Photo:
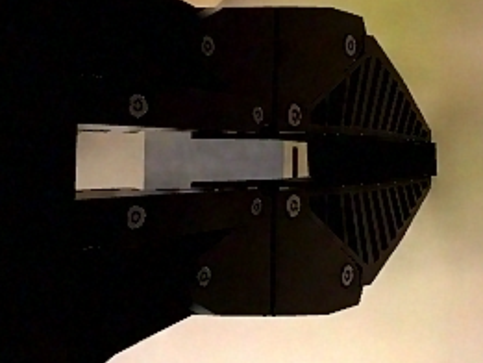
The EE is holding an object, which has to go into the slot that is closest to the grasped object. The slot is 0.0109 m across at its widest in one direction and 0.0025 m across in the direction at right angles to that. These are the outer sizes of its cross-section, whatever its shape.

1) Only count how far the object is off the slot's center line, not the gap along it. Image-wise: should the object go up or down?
Down

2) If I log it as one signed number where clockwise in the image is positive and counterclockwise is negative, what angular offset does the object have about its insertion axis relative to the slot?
-11°

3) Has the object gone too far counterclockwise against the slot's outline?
Yes

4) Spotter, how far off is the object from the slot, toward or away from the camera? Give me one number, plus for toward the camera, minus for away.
+2 mm

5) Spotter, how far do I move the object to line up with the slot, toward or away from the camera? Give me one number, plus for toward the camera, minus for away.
-2 mm

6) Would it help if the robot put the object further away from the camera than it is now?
Yes
